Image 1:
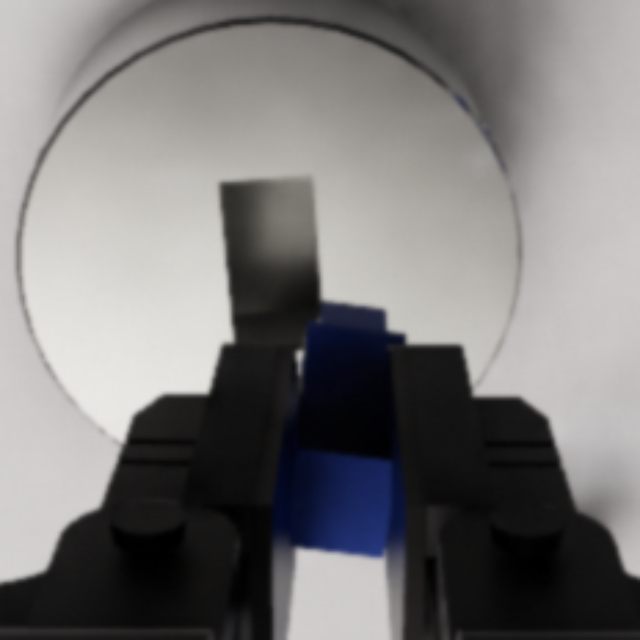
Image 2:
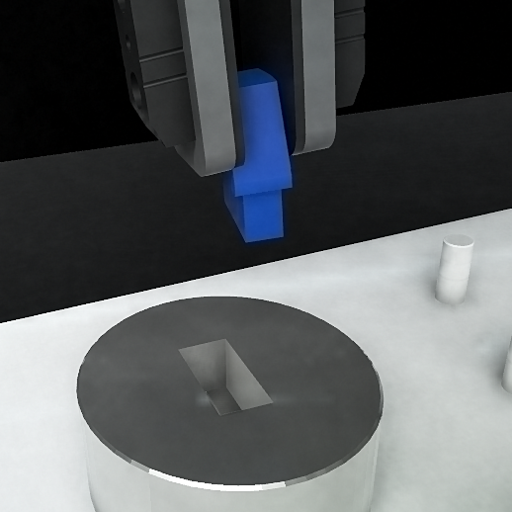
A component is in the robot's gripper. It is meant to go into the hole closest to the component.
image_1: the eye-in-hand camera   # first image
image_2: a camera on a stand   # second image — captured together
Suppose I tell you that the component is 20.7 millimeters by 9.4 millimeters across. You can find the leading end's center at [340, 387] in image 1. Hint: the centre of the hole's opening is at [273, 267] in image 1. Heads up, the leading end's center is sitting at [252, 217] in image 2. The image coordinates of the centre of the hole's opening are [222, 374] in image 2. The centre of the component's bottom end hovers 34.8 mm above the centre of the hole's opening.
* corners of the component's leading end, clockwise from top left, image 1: [321, 300], [385, 309], [358, 471], [296, 463]
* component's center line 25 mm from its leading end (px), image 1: [340, 498]
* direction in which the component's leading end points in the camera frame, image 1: [-0.04, -0.33, 0.94]
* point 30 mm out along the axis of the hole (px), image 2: [221, 246]
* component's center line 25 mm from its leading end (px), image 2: [243, 84]
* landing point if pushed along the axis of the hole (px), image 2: [250, 368]
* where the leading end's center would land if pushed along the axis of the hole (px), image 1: [322, 265]
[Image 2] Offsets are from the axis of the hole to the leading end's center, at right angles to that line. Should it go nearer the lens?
Yes
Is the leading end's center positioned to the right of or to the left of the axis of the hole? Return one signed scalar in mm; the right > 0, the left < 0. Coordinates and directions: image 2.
+5.5
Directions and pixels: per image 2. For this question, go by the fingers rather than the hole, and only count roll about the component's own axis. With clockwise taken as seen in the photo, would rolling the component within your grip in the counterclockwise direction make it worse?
No
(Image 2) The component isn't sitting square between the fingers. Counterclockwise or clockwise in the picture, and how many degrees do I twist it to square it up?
Counterclockwise, 8°
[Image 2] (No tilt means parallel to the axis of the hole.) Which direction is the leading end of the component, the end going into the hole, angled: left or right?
right
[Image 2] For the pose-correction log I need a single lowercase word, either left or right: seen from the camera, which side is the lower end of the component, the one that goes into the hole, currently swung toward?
right
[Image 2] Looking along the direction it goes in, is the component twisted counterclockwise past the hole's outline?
No.
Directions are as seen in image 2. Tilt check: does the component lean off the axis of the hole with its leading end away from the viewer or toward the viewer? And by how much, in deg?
0°
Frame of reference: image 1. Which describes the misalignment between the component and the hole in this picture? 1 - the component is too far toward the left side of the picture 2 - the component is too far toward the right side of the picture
2
